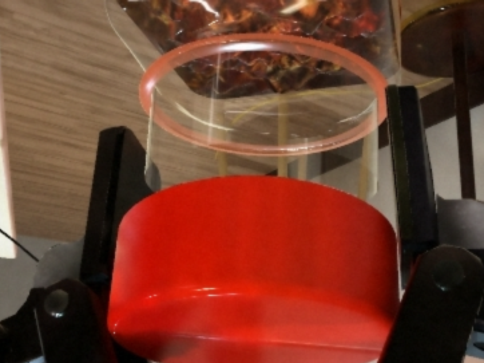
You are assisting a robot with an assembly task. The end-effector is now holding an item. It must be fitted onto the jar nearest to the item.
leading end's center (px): [257, 249]
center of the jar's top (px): [264, 111]
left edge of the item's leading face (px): [120, 244]
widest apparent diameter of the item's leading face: 277 px
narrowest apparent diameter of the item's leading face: 124 px
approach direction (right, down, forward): [0.04, -0.98, 0.21]
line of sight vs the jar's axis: 64°
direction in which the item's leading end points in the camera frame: [0.03, -0.91, 0.42]
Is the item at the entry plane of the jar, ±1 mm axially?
no
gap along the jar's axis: 32.7 mm
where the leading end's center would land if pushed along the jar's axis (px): [262, 101]
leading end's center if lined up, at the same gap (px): [259, 254]
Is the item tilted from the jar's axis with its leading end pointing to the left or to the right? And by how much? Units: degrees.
0°
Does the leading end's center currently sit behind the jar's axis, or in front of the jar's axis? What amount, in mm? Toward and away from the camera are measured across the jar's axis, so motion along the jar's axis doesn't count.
in front, 4.9 mm
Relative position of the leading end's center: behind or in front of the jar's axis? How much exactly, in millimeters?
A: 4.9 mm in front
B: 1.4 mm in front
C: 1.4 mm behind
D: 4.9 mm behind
A
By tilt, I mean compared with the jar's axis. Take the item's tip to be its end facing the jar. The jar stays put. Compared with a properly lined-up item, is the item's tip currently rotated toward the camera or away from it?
The tip is rotated 13° away from the camera.
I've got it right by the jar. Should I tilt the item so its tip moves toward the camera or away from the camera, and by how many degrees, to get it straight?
Tip toward the camera, 13°
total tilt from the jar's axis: 13°
